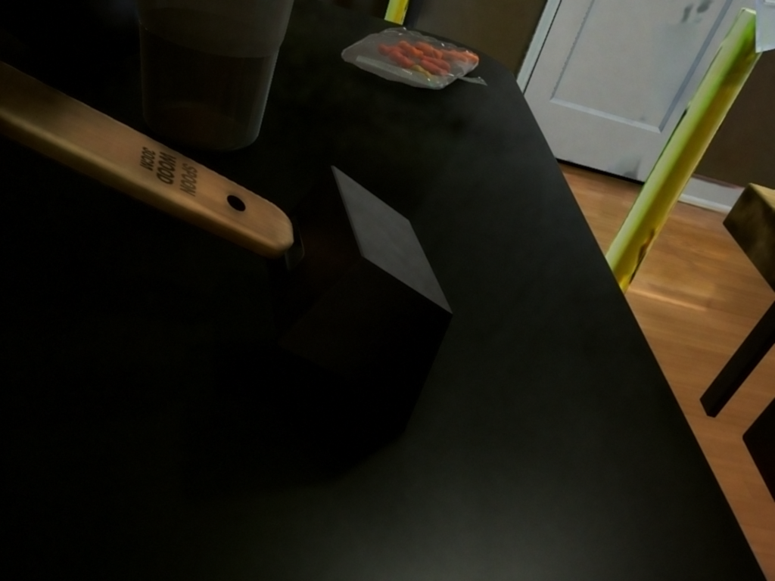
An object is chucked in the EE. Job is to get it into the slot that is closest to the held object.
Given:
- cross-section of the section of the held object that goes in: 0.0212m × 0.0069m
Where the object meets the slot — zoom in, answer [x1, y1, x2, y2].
[80, 60, 400, 380]
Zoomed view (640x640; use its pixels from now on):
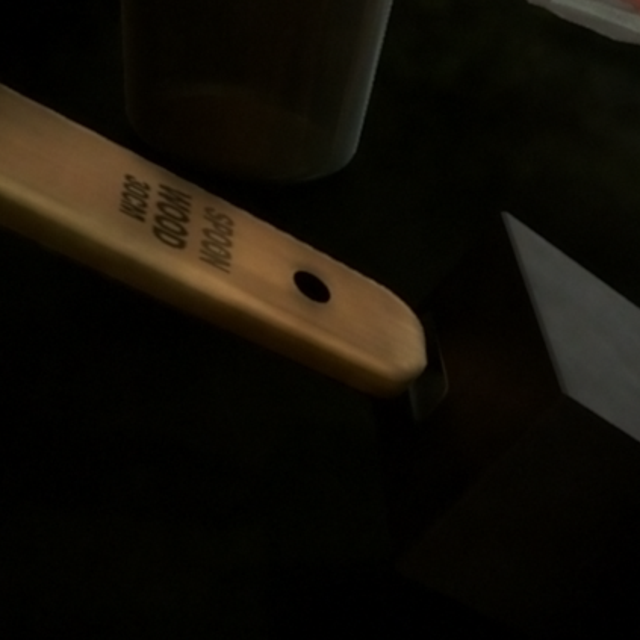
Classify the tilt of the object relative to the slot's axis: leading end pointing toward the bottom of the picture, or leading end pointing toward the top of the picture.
up
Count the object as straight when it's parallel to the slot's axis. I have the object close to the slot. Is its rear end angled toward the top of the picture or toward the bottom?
Bottom
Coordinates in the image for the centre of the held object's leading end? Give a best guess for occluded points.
(416, 361)
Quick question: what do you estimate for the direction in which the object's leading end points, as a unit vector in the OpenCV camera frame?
[0.74, 0.38, 0.56]
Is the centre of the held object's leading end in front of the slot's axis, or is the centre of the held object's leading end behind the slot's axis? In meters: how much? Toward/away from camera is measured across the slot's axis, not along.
behind, 0.0002 m
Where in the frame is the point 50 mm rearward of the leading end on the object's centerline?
(102, 202)
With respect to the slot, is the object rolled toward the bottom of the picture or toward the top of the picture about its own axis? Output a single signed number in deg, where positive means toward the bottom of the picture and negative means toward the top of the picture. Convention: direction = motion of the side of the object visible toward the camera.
8
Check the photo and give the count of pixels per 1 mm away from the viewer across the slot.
2.7
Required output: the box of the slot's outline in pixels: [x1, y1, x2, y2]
[400, 312, 447, 424]
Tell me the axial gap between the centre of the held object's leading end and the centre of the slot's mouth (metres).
0.0012 m
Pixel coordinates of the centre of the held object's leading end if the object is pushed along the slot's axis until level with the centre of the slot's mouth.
(422, 365)
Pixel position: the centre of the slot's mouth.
(423, 366)
